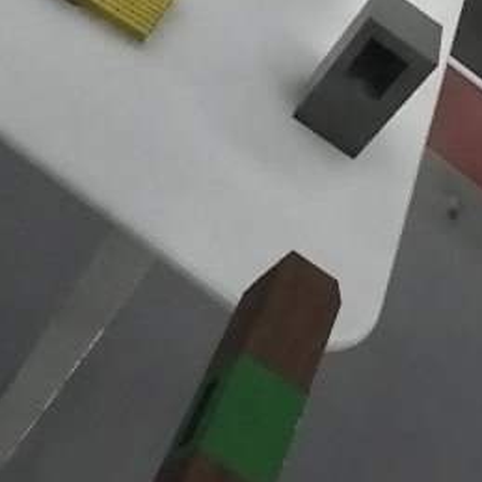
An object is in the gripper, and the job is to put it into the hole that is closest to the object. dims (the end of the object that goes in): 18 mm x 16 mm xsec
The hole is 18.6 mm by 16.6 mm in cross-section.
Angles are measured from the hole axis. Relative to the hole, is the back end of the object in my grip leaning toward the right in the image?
No
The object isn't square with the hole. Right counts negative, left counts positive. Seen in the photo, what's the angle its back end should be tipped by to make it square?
-4°
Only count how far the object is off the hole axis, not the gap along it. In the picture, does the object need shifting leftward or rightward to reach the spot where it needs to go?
It needs shifting rightward.
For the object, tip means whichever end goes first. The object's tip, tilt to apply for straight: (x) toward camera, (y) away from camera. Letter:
y
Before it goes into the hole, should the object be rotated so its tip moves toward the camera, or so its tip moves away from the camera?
It should be rotated so its tip moves away from the camera.
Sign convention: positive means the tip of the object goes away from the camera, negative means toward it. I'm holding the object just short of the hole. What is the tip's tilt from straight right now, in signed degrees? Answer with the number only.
-14
